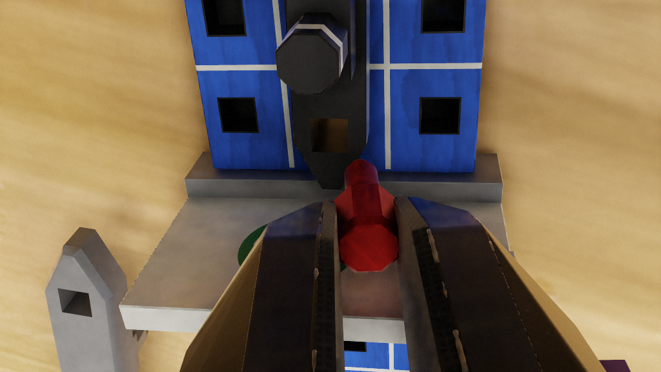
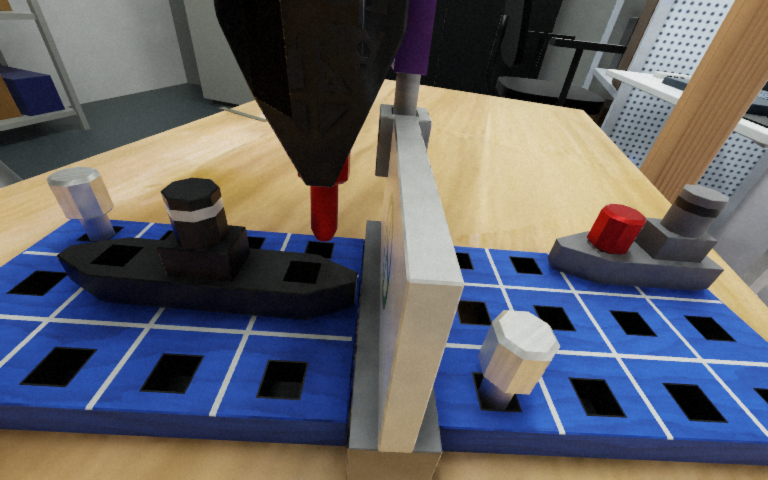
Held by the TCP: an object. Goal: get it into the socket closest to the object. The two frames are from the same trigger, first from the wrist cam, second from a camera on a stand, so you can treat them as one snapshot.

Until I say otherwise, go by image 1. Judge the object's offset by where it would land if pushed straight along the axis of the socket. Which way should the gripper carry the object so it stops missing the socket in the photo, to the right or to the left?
It should carry it to the left.

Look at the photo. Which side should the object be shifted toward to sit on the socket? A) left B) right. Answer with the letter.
A

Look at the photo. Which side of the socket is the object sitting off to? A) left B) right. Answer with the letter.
B

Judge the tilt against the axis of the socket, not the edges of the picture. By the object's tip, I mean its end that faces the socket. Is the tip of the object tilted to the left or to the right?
The tip is tilted to the left.

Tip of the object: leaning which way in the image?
Left

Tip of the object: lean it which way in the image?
Right

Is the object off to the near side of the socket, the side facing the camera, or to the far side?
far

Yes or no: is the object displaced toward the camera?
No

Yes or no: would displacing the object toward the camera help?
Yes

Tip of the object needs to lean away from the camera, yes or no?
No

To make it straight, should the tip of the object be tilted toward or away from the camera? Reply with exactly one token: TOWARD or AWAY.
TOWARD

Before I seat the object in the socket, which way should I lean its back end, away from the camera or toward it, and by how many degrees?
Away from the camera, by 2.7 degrees.
